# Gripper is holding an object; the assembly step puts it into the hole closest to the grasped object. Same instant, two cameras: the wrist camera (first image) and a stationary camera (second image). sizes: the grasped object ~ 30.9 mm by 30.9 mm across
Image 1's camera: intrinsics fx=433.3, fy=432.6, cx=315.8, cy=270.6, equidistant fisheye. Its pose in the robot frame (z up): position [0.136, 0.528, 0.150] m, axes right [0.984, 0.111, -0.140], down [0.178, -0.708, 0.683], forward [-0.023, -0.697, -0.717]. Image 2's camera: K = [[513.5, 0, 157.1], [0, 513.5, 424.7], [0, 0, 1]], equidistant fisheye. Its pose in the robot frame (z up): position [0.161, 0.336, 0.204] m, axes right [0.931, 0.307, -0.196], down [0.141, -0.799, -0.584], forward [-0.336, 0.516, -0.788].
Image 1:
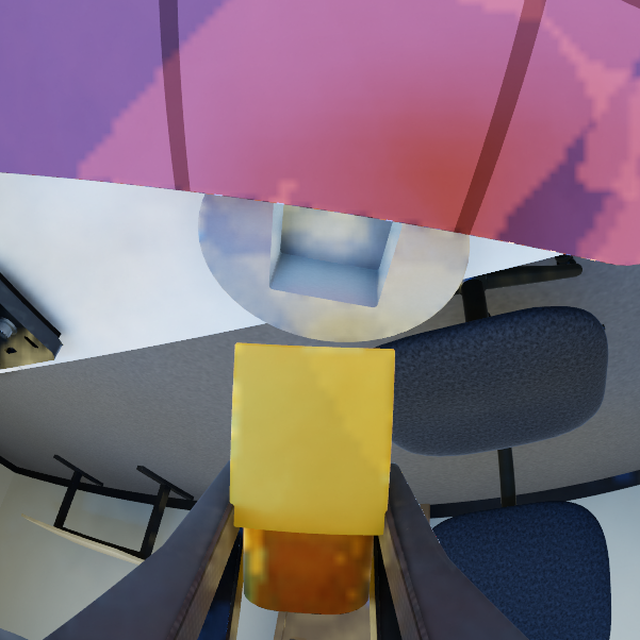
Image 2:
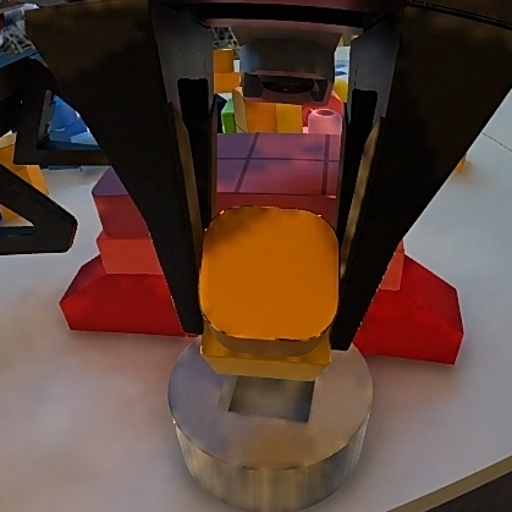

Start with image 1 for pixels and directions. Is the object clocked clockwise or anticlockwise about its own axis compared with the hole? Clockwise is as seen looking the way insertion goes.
Anticlockwise
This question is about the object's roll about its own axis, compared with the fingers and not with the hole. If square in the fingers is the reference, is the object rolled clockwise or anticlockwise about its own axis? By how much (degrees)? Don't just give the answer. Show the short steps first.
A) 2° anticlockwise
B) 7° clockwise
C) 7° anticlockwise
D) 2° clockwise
Across its leading end, its midline runs from [249, 345] to [386, 350]
Square in the fingers, that would run from [248, 345] to [386, 350]
So it's rolled about 2° anticlockwise
Final answer: A
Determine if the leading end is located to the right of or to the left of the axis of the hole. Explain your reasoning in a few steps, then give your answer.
Leading end at [317, 348], hole at [329, 258]
Gap along the axis ≈ 27.6 mm
Pushed straight in, it lands at [331, 265]
Its miss has a component of 2.9 px to the right
Scale that way ≈ 3.78 px/mm
Offset = 2.9 / 3.78 = 0.8 mm
Final answer: Right
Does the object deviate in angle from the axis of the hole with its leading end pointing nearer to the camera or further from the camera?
Nearer
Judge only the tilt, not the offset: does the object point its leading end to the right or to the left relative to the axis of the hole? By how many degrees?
Left, 8°
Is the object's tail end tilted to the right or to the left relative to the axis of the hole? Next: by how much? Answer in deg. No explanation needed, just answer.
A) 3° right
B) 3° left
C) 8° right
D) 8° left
C
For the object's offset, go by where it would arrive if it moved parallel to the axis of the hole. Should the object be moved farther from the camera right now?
No
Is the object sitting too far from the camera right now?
Yes
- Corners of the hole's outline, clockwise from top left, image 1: [273, 199], [403, 222], [376, 308], [268, 288]
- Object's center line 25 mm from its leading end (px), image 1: [312, 458]
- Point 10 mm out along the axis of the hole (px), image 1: [325, 285]
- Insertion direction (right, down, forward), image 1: [0.14, -0.68, 0.72]
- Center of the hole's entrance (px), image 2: [269, 380]
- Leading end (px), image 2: [268, 328]
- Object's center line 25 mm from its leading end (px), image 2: [268, 308]
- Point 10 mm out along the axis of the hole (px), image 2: [268, 361]
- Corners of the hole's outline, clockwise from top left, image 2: [235, 344], [319, 353], [308, 422], [215, 409]
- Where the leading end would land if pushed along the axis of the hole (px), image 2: [270, 385]
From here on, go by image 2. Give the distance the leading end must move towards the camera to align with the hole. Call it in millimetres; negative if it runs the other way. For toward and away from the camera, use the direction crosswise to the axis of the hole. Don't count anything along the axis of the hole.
-2.3
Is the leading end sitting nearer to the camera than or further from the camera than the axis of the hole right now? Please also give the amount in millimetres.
Nearer, 2.3 mm
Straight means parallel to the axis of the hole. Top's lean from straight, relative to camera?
35° toward the camera.
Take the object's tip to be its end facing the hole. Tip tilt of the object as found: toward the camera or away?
As found, the tip is tilted 35° away from the camera.
